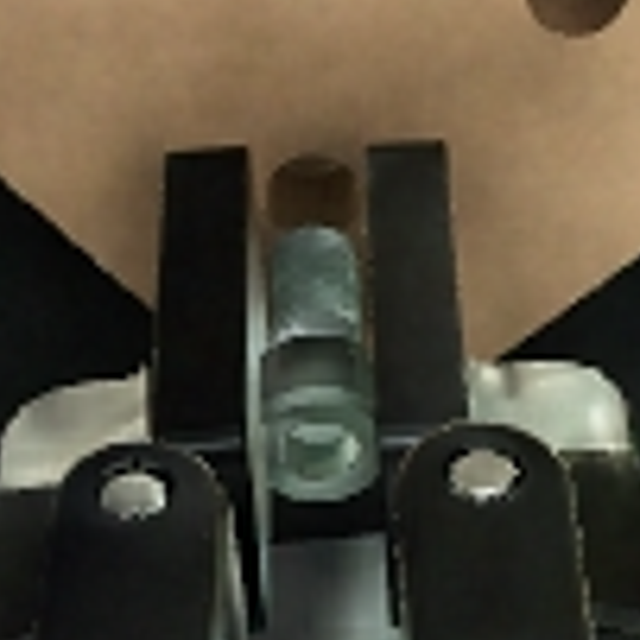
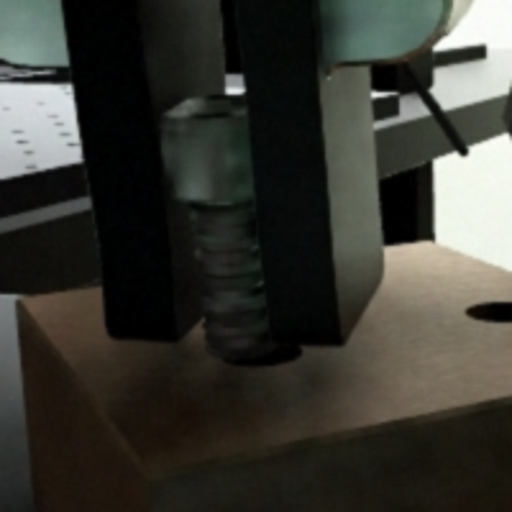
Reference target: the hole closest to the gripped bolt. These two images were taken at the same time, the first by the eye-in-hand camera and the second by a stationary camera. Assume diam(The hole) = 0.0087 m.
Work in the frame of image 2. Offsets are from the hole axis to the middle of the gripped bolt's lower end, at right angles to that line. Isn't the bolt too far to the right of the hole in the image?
No

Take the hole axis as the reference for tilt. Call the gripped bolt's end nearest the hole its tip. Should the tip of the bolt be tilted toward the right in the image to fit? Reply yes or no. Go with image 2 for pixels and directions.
no

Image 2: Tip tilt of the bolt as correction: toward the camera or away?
As correction, the tip should be tilted 6° toward the camera.

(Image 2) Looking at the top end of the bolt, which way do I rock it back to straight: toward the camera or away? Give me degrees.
Away from the camera, 6°

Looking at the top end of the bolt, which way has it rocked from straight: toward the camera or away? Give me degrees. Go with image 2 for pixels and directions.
Toward the camera, 6°

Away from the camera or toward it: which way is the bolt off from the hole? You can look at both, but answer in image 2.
toward
